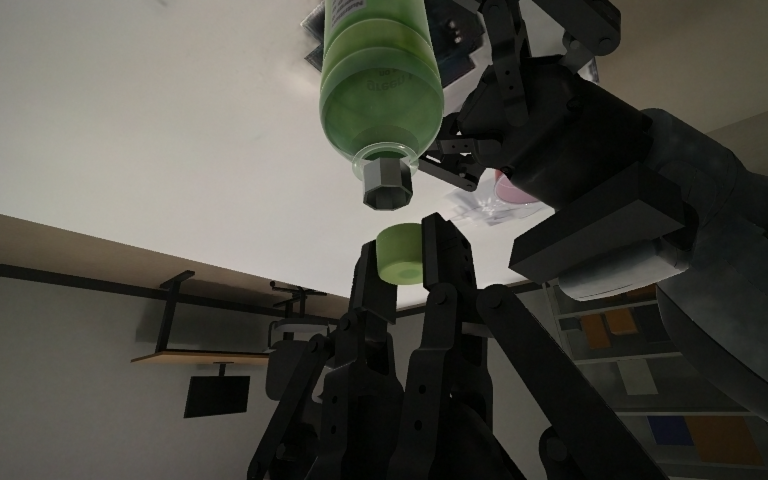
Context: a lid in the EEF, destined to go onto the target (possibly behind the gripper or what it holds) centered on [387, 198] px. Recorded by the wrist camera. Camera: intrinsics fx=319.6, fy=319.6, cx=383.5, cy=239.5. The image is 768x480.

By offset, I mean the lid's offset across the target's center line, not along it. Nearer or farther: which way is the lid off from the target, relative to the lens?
Farther
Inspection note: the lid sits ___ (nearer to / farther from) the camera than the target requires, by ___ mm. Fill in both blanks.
Farther from, 11.6 mm
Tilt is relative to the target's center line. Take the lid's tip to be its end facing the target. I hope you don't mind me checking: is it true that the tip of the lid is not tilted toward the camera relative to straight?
Yes
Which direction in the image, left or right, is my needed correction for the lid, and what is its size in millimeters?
Left, 7.2 mm
